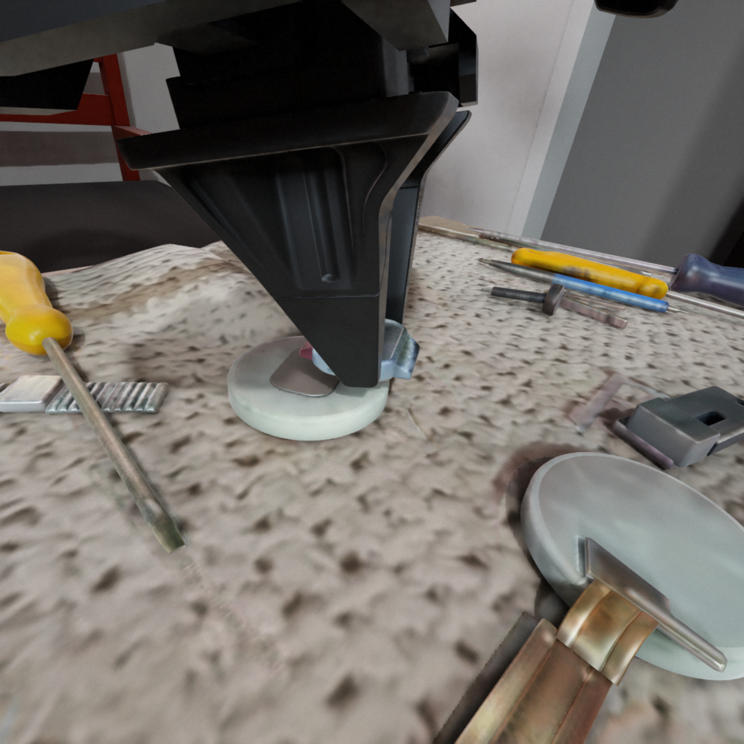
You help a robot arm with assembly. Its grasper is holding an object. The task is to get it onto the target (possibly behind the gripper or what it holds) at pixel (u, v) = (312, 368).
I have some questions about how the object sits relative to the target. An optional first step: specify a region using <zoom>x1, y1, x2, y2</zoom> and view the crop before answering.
<zoom>240, 200, 490, 450</zoom>
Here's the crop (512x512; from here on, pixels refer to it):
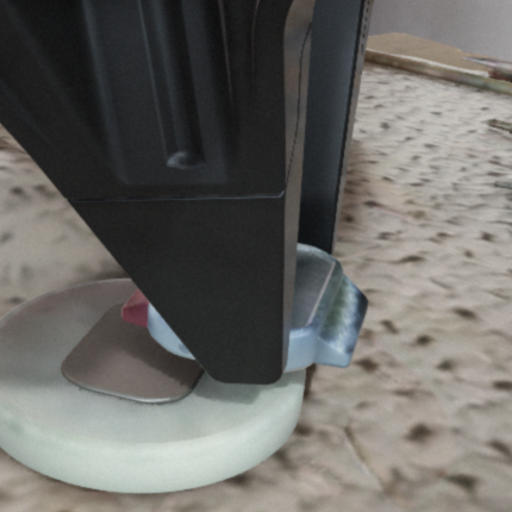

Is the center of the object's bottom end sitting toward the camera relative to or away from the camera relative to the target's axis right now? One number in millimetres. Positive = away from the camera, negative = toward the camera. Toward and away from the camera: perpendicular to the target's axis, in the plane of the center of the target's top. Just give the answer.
0.2

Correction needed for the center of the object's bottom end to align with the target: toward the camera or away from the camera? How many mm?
toward, 0.2 mm

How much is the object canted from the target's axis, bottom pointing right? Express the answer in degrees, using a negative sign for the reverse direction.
0

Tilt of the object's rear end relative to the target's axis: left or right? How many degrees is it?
0 deg
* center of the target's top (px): (147, 345)
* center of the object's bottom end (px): (248, 316)
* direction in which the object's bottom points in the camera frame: [-0.09, 0.84, 0.53]
